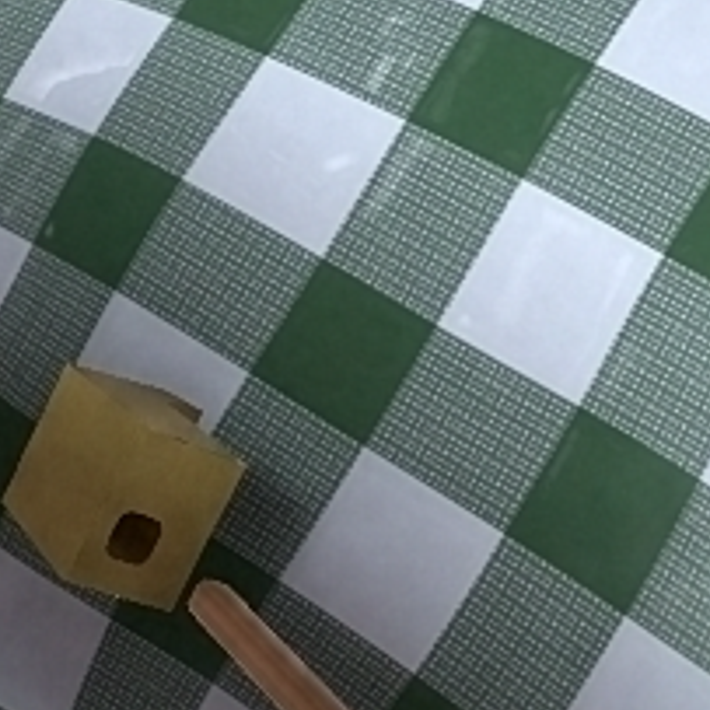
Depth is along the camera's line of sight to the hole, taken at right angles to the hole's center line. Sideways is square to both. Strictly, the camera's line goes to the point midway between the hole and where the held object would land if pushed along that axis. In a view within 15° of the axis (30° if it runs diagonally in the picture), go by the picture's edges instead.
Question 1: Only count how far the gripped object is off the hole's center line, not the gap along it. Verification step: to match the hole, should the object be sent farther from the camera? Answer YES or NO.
NO

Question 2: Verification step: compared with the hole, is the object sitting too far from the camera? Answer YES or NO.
YES

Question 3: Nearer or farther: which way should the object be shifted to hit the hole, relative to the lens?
Nearer

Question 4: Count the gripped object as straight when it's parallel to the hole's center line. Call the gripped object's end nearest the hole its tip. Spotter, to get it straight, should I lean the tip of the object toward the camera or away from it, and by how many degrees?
Away from the camera, 12°

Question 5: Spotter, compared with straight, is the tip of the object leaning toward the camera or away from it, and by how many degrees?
Toward the camera, 12°

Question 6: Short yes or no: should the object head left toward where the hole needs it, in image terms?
Yes
